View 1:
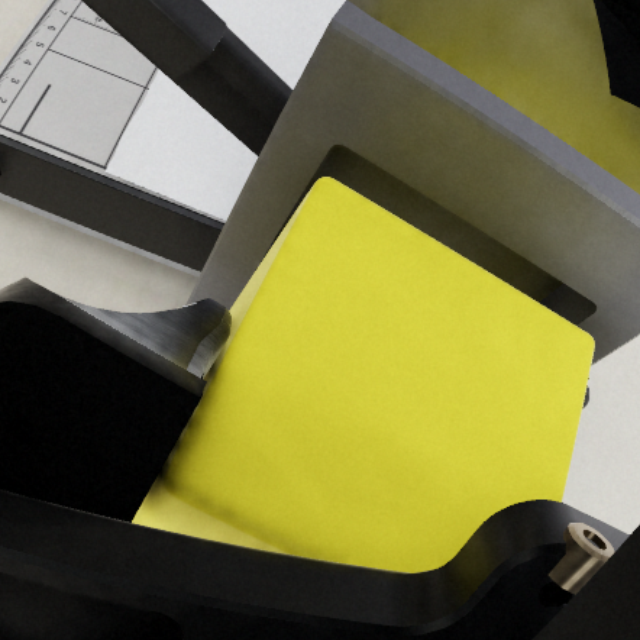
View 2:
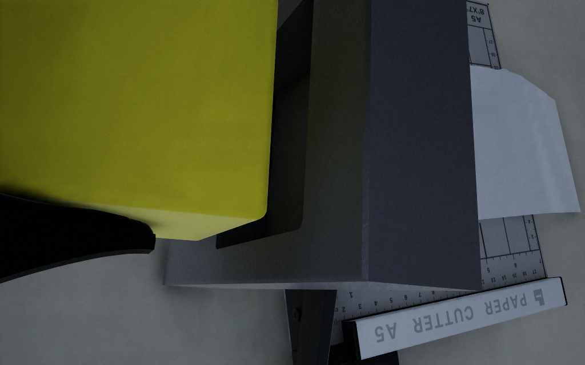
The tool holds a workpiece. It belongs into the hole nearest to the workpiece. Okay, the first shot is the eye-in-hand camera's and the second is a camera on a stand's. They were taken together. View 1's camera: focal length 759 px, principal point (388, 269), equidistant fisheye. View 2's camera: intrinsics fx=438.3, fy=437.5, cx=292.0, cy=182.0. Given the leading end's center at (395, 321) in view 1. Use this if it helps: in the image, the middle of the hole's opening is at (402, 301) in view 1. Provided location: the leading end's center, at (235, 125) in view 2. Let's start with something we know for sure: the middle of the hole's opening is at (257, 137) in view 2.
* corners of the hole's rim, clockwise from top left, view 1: (335, 140), (601, 307), (448, 413), (240, 294)
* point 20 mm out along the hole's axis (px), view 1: (372, 373)
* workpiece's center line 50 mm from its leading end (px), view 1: (310, 540)
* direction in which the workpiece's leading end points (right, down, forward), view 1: [0.31, -0.75, 0.58]
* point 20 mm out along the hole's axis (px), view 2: (190, 121)
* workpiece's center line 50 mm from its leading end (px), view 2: (31, 87)
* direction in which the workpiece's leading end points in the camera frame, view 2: [0.91, 0.13, 0.39]
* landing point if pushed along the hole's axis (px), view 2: (262, 131)
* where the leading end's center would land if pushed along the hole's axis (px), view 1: (407, 292)

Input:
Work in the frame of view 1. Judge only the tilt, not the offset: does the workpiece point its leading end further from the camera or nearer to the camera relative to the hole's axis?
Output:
nearer

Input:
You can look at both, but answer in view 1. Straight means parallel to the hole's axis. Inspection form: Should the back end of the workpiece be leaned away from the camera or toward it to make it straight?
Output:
The back end should be leaned 3° toward the camera.

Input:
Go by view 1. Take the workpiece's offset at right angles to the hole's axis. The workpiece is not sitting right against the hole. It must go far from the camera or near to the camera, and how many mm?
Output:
Far from the camera, by 3.6 mm.

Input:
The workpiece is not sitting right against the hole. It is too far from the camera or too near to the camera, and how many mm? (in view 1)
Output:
Too near to the camera, by 3.6 mm.

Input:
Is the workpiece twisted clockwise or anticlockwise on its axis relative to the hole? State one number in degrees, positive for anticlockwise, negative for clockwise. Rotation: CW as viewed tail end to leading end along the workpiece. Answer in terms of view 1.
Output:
-1
